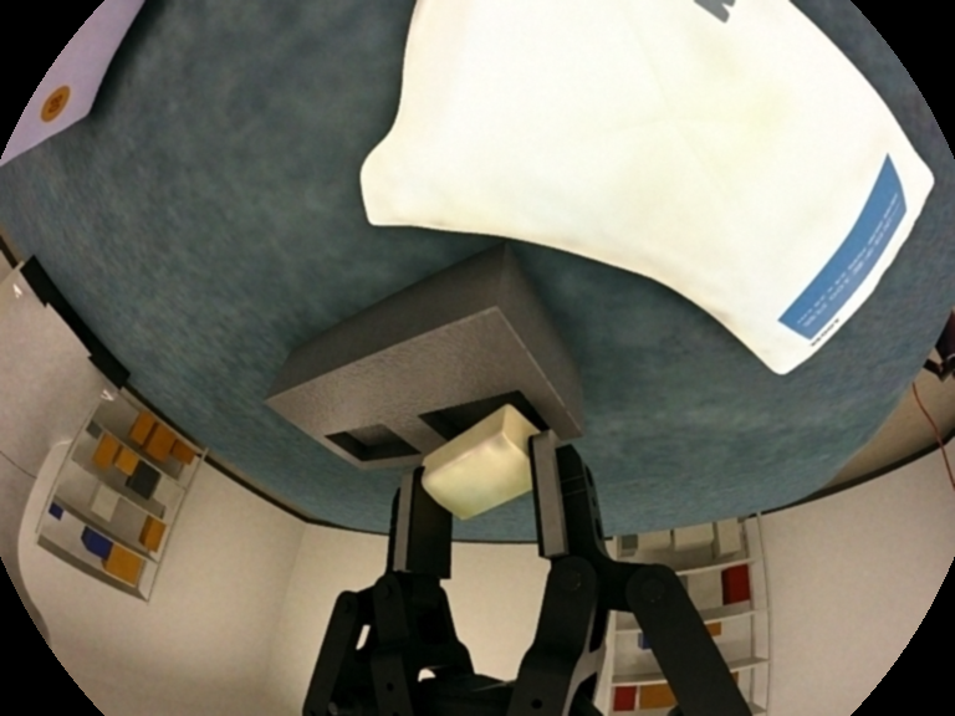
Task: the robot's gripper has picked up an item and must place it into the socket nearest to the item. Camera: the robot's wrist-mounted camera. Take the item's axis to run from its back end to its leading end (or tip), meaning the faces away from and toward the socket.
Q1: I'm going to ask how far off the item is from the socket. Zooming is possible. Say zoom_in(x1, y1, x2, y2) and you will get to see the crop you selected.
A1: zoom_in(370, 360, 610, 600)
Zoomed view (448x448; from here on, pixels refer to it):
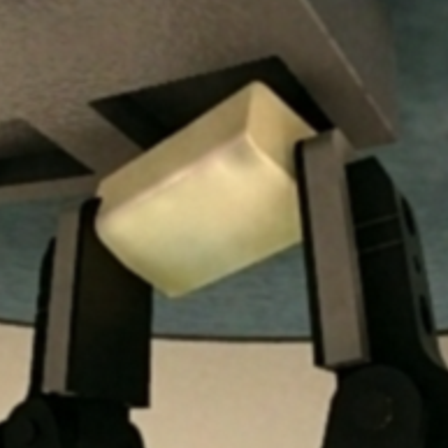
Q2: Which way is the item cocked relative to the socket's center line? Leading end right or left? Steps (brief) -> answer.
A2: Leading end at (218, 168)
10 mm back along its center line: (211, 207)
If it were straight, that would be at (212, 216)
The difference has a component of 2.4 px left
At about 5.56 px/mm, that's 2.4 / 5.56 = 0.4 mm
Its back end leans asin(0.4 / 10) = 2° that way, so its leading end points right
Final answer: Right
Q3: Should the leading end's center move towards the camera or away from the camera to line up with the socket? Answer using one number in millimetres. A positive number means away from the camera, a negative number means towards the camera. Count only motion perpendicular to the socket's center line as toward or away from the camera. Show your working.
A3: Leading end at (218, 168), socket at (210, 118)
Gap along the axis ≈ 11.3 mm
Pushed straight in, it lands at (225, 118)
Its miss has a component of 1.8 px towards the camera
Scale that way ≈ 2.57 px/mm
Offset = 1.8 / 2.57 = 0.7 mm
Final answer: 0.7
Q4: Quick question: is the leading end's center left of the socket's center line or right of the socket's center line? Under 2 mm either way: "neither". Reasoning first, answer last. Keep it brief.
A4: Leading end at (218, 168), socket at (210, 118)
Gap along the axis ≈ 11.3 mm
Pushed straight in, it lands at (225, 118)
Its miss has a component of 14.3 px right
Scale that way ≈ 5.03 px/mm
Offset = 14.3 / 5.03 = 2.8 mm
Final answer: Right
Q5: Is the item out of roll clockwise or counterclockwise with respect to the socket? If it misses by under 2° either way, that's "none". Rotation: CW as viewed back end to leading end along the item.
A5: Counterclockwise
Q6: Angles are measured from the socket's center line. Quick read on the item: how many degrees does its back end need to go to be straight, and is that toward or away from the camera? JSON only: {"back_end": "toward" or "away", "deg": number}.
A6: {"back_end": "away", "deg": 18}
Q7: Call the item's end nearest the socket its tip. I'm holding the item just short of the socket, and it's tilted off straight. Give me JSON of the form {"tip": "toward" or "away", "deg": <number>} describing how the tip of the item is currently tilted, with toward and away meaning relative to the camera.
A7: {"tip": "away", "deg": 18}
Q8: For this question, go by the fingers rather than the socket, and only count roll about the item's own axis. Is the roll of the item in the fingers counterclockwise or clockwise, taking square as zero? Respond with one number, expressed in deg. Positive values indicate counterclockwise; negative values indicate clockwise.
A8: 16
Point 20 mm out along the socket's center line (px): (197, 209)
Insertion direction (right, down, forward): [0.13, -0.74, 0.66]
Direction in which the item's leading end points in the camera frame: [0.15, -0.50, 0.85]
